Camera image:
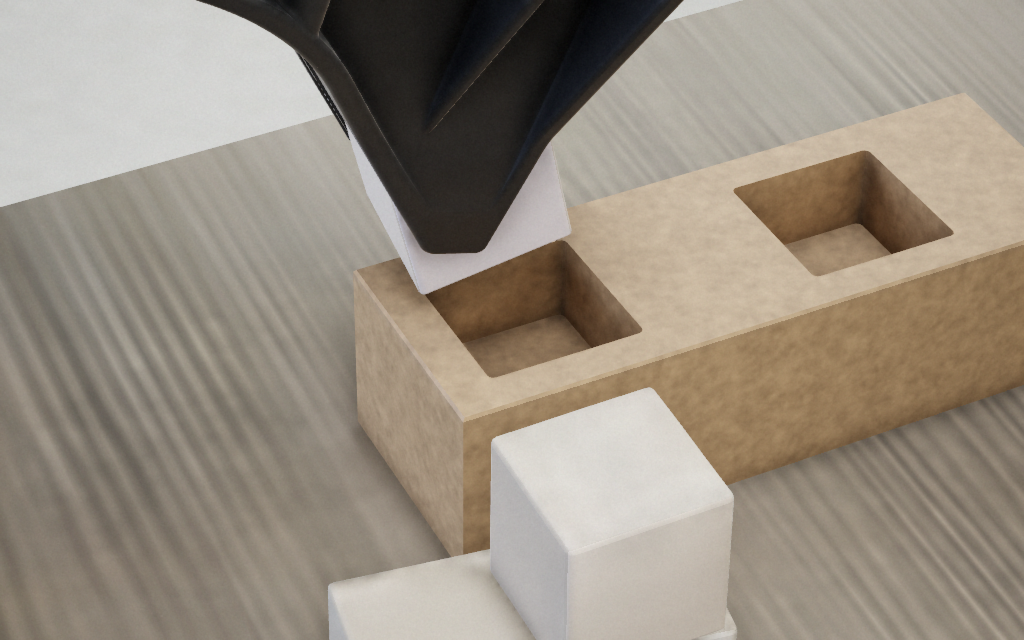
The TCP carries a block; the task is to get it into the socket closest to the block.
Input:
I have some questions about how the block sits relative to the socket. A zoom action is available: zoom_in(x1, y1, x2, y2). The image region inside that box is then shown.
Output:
zoom_in(150, 0, 710, 560)
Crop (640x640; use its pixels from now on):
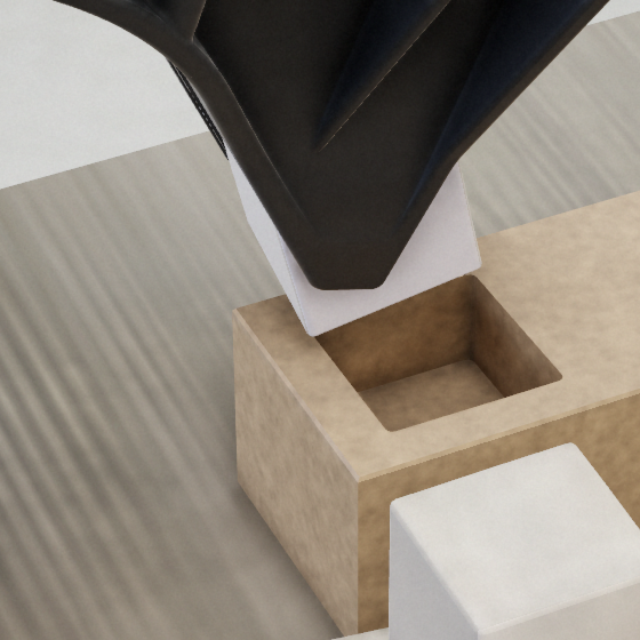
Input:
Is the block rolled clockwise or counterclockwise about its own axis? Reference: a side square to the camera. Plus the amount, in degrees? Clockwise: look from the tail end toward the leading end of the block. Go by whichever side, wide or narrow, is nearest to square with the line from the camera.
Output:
Counterclockwise, 10°
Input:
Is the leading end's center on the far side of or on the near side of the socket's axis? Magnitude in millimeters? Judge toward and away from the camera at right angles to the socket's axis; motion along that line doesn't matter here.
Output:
Far side, 16.5 mm
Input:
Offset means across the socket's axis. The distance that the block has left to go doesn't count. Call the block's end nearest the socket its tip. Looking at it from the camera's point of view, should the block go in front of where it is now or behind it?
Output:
front
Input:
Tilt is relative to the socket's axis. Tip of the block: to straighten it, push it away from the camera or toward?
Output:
Toward
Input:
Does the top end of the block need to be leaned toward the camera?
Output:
No
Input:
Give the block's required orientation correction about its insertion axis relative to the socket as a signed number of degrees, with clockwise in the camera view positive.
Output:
-6°
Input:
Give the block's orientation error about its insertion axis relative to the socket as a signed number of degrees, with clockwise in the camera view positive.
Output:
6°
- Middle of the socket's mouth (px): [433, 350]
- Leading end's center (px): [363, 242]
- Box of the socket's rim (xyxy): [303, 272, 565, 434]
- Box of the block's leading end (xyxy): [246, 148, 484, 340]
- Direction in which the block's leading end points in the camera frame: [0.17, 0.63, 0.76]
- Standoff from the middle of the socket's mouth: 8.4 mm
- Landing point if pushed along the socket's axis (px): [363, 284]
